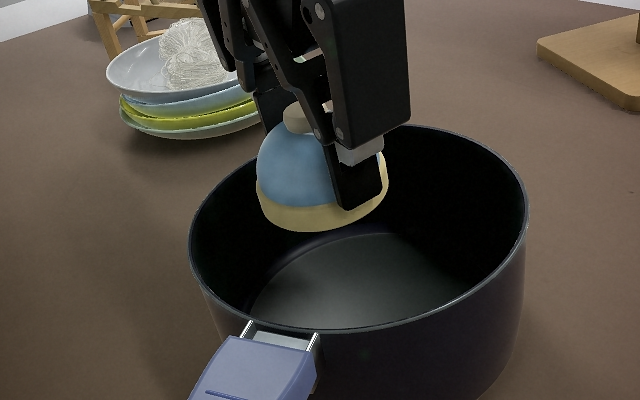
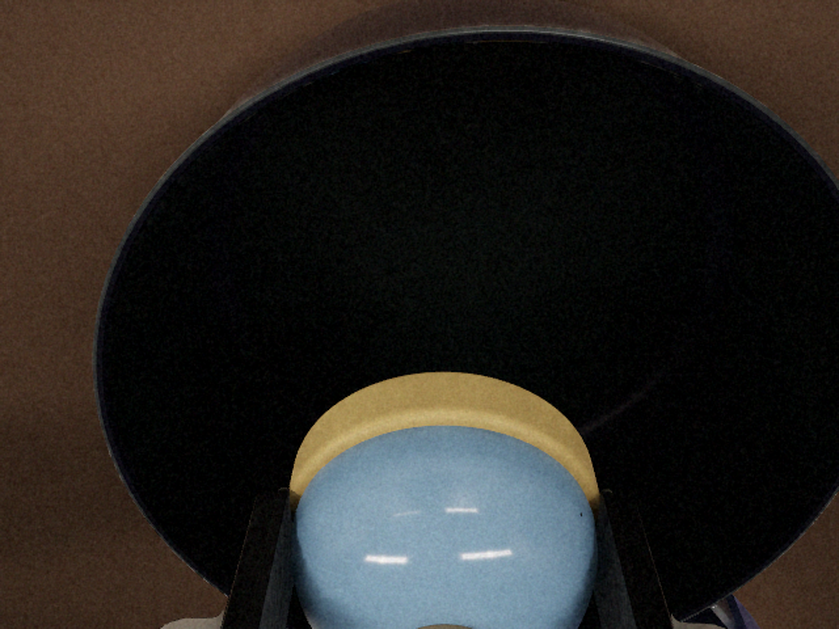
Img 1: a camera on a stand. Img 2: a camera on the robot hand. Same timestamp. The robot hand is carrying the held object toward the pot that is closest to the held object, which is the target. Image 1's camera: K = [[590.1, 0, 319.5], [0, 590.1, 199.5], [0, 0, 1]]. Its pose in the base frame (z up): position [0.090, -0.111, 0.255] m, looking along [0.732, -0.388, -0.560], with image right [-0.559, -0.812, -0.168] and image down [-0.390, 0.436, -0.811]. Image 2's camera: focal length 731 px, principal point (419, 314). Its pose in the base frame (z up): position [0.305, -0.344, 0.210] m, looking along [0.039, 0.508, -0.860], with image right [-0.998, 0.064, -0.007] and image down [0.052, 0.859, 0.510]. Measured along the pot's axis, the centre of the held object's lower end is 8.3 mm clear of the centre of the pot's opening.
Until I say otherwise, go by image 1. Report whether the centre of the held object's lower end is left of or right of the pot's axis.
Left
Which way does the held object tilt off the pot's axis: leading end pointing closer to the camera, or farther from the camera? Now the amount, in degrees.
1° farther
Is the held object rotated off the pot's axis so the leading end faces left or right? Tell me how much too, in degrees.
2° right
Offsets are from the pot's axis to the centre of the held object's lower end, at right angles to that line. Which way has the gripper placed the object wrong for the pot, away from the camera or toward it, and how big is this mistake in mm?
Away from the camera, 4.2 mm.
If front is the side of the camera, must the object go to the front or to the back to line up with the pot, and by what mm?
To the front, 4.2 mm.
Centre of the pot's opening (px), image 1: (351, 205)
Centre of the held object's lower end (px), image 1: (324, 191)
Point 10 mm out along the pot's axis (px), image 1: (348, 188)
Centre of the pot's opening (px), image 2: (483, 431)
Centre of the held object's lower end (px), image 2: (442, 488)
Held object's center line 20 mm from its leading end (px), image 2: (443, 564)
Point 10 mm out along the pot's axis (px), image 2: (487, 462)
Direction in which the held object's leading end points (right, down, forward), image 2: [0.02, -0.54, 0.84]
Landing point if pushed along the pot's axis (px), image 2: (441, 462)
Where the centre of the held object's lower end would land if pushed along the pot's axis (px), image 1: (327, 204)
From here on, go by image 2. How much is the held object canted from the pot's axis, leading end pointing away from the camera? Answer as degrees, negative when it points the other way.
-2
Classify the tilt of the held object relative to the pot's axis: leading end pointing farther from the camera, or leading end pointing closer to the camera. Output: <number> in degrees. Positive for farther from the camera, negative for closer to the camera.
-2
